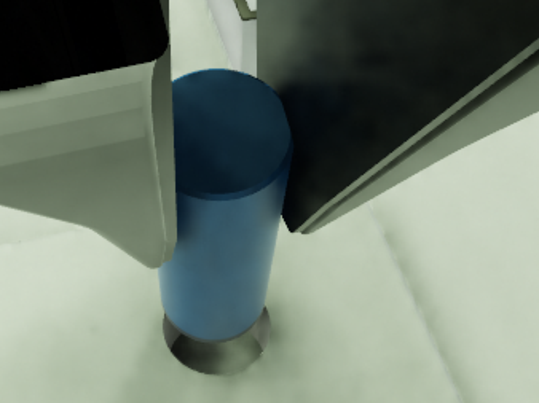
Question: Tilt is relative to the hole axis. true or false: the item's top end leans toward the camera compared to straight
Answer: true
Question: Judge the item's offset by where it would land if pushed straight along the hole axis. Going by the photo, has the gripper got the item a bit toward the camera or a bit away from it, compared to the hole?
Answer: A bit away from the camera, 2 mm.
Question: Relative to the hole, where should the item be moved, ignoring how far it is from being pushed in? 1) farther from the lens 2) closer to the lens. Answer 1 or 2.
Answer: 2
